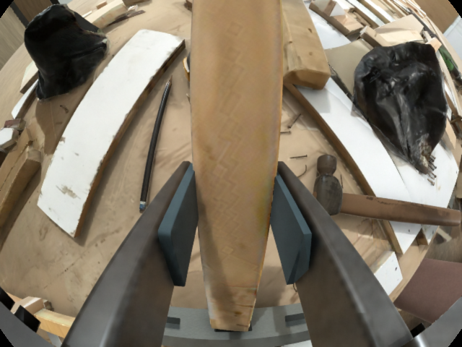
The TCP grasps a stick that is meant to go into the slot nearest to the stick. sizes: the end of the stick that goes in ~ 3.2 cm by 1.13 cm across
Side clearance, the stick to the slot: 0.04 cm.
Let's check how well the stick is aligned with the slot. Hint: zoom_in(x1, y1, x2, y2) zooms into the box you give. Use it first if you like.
zoom_in(190, 237, 300, 347)
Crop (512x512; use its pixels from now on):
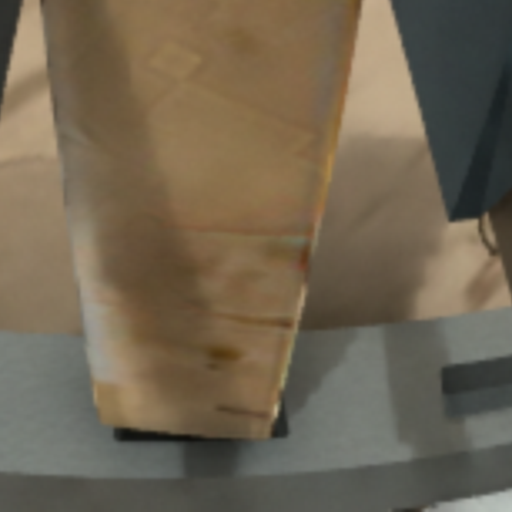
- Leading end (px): (187, 409)
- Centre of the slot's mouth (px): (200, 414)
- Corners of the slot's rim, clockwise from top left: (114, 387), (283, 383), (289, 437), (112, 441)
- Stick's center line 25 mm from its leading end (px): (188, 359)
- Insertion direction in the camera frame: [-0.02, 0.91, 0.41]
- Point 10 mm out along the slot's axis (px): (202, 396)
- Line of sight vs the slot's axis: 20.3°
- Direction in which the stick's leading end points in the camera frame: [-0.01, 0.92, 0.40]
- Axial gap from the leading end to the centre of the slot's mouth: 1.4 mm
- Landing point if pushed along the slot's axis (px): (187, 412)
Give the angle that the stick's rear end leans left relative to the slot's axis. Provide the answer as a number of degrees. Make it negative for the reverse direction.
0.3
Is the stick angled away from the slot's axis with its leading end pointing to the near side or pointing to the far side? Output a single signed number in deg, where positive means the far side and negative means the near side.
-0.9
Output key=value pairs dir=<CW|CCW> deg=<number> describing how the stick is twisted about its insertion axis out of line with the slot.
dir=CW deg=7.7
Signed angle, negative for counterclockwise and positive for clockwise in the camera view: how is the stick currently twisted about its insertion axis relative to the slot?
7.7°
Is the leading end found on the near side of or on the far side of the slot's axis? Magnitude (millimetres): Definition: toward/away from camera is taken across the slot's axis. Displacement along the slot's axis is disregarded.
0.2 mm to the far side
